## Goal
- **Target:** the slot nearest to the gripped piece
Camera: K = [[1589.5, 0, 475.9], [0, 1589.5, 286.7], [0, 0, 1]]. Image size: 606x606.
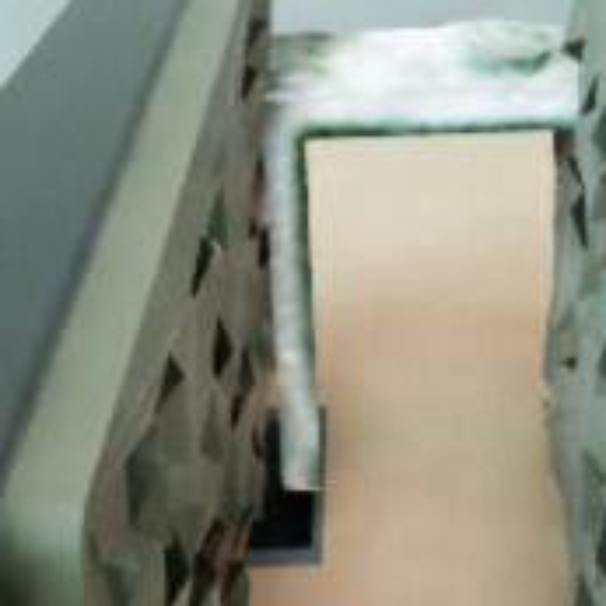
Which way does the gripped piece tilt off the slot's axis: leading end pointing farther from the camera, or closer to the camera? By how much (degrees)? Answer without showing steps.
closer, 0.4°

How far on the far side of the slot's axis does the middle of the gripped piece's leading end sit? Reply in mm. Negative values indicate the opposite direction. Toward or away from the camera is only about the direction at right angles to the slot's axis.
0.1

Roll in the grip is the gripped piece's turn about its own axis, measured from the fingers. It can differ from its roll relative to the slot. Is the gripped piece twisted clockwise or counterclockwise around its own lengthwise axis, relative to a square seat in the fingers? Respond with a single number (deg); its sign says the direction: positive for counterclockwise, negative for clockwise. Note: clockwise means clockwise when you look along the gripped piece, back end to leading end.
5.1

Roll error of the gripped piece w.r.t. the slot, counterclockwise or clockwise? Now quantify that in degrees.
counterclockwise, 3.1°

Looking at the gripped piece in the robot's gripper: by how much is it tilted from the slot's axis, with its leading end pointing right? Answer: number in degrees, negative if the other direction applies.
0.1

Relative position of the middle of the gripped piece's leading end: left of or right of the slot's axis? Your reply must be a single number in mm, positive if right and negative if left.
1.6

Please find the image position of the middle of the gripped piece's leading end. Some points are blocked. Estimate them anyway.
(301, 456)

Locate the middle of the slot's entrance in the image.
(272, 481)

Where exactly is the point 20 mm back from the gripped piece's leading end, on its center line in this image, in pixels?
(283, 107)

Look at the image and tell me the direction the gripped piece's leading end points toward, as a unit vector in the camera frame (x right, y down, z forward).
[-0.01, 0.88, 0.48]

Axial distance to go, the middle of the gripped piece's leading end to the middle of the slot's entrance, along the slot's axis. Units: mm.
1.4 mm

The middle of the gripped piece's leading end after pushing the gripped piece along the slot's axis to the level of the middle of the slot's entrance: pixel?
(302, 477)
